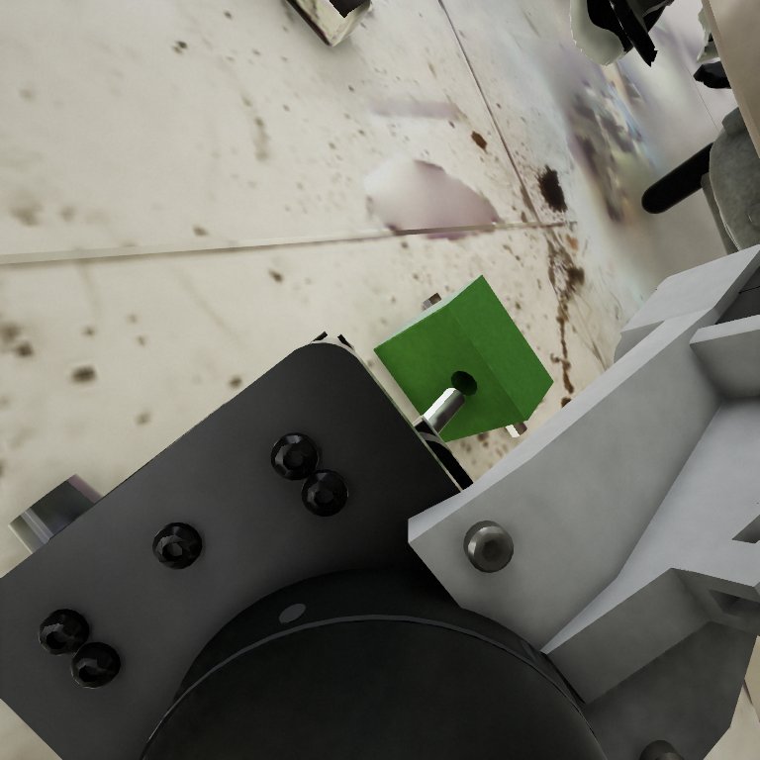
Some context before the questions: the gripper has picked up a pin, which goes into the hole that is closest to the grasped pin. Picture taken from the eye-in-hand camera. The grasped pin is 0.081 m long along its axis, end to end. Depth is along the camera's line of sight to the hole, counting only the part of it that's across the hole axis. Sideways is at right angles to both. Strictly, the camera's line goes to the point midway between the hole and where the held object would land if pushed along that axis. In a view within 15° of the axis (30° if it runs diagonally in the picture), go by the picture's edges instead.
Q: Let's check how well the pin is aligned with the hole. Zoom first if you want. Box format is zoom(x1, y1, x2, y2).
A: zoom(420, 340, 520, 440)
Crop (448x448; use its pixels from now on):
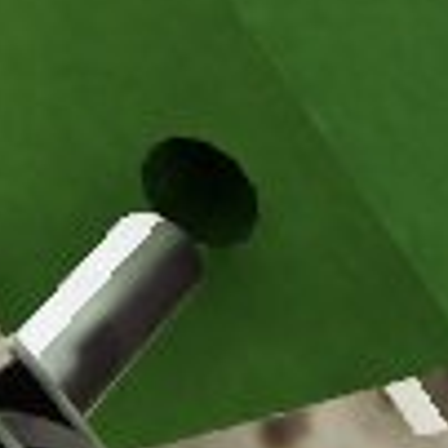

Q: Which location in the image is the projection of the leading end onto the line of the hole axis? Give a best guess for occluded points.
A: (191, 202)

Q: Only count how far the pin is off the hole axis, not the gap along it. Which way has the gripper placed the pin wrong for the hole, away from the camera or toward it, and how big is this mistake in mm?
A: Away from the camera, 8 mm.

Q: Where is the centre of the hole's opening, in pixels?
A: (199, 193)

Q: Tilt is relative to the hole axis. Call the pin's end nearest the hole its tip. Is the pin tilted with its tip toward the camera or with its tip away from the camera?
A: It's tilted 4° with its tip toward the camera.

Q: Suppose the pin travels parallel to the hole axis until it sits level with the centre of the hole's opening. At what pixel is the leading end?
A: (168, 244)

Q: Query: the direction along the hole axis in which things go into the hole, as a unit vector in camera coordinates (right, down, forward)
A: [0.59, -0.53, 0.62]

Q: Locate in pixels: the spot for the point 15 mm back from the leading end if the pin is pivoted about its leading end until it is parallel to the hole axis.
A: (76, 347)
